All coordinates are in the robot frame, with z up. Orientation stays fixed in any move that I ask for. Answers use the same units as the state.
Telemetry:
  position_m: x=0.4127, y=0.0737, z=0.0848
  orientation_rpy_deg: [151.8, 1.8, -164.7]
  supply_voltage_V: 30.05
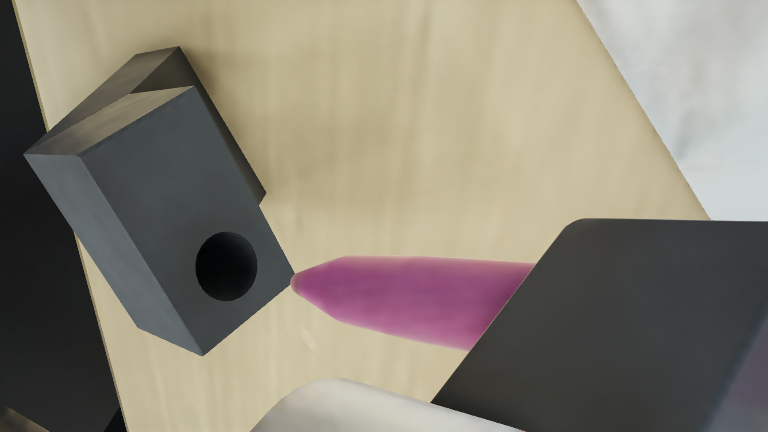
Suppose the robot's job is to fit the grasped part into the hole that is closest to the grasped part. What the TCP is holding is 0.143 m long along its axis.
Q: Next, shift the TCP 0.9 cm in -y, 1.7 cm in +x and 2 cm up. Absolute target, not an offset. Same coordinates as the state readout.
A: x=0.4297, y=0.0647, z=0.1048
